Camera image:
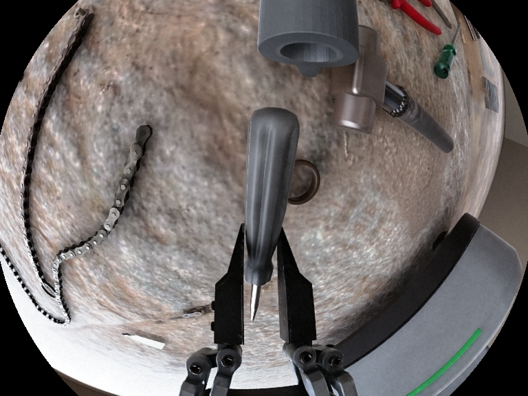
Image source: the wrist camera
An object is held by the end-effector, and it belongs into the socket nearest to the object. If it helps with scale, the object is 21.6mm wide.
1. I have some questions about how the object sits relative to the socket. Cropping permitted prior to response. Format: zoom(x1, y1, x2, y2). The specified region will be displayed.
zoom(120, 0, 440, 320)
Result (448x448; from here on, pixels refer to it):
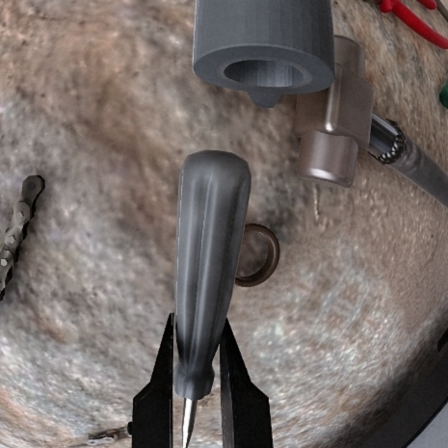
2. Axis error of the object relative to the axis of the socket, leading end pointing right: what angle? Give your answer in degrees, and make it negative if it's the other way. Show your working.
Leading end at [218, 152]
50 mm back along its center line: [201, 304]
If it were straight, that would be at [210, 302]
The difference has a component of 7.6 px left
At about 2.87 px/mm, that's 7.6 / 2.87 = 2.6 mm
Its rear end leans asin(2.6 / 50) = 3° that way, so its leading end points right
Final answer: 3
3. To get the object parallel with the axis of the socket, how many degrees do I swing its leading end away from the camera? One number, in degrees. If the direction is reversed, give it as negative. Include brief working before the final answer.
If it were straight, the object would be seen about 87° from end-on
It's seen about 84° from end-on
Its rear end leans 87 - 84 = 3° toward the camera, so its leading end points away from the camera
Final answer: -3
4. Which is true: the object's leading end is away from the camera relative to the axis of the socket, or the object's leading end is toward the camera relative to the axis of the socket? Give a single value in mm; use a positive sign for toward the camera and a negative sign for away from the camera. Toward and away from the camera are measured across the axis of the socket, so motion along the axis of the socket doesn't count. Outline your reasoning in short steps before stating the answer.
Leading end at [218, 152], socket at [263, 74]
Gap along the axis ≈ 27.9 mm
Pushed straight in, it lands at [221, 66]
Its miss has a component of 6.3 px toward the camera
Scale that way ≈ 1.09 px/mm
Offset = 6.3 / 1.09 = 5.8 mm
Final answer: 5.8
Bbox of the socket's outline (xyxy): [223, 60, 304, 87]
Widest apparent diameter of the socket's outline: 81 px
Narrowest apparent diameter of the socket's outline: 26 px
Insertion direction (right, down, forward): [0.04, -0.91, -0.41]
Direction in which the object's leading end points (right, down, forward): [0.10, -0.92, -0.37]
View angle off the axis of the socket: 69°
